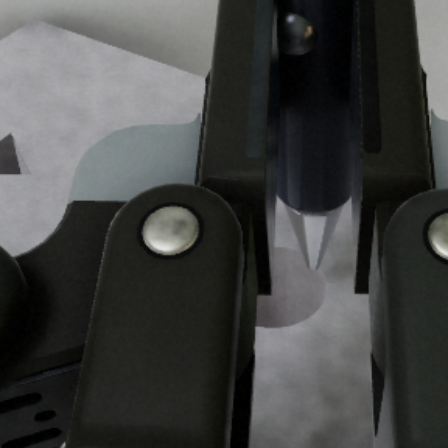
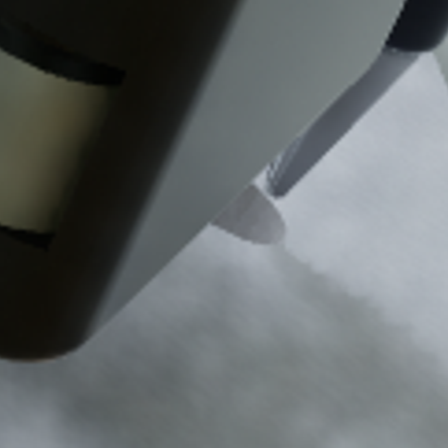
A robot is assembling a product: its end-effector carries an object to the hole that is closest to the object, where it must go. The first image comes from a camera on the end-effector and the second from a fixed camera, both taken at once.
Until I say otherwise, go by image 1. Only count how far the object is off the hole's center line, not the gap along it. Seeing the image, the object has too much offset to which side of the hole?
The right
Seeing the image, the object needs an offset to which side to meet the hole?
The left
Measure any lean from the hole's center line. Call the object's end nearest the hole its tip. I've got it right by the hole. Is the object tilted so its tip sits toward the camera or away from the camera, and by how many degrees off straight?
Tip away from the camera, 7°
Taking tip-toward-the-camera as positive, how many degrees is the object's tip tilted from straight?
-7 degrees
